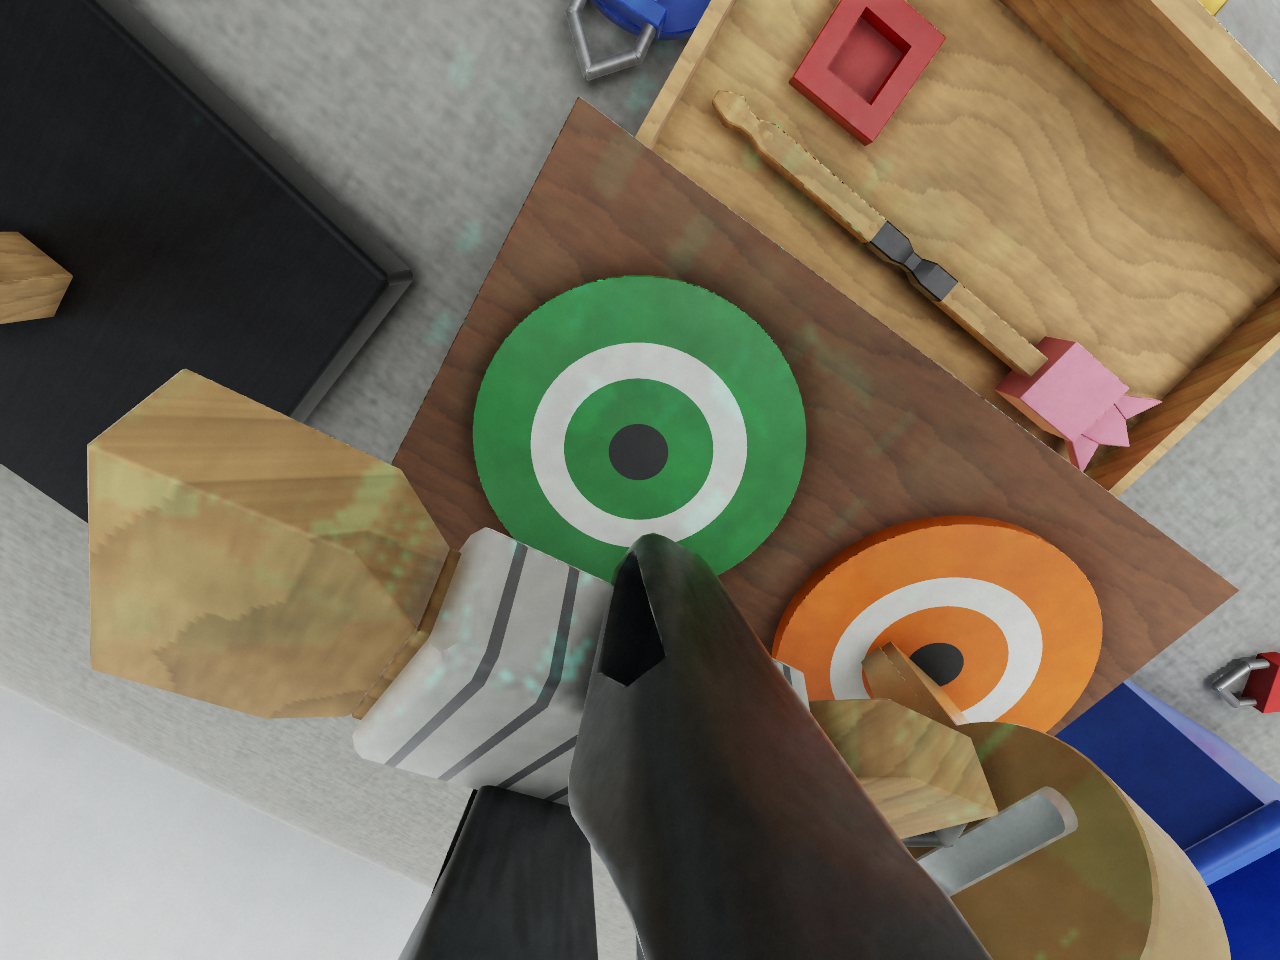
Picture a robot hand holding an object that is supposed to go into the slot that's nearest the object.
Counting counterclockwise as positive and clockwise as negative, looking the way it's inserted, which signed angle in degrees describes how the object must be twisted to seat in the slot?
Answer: 17°

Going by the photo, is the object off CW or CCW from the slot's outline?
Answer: It's off 17° CW.

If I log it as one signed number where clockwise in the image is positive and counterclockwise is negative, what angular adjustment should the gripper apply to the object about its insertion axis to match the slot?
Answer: -17°

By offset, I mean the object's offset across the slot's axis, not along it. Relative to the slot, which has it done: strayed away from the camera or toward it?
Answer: away

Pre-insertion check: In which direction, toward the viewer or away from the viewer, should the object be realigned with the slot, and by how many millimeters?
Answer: Toward the viewer, 2.6 mm

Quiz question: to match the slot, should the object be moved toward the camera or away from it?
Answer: Toward it

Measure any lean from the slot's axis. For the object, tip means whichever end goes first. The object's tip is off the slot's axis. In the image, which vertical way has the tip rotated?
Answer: Up

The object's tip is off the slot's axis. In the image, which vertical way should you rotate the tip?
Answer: Down

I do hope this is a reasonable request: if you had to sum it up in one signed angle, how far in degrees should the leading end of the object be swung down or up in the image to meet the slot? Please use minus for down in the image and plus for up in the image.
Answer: -12°

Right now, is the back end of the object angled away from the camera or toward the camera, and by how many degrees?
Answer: Toward the camera, 5 degrees

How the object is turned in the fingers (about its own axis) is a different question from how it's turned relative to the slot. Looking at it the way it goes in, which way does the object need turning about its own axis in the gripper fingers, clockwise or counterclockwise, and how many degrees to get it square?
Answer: 18° counterclockwise
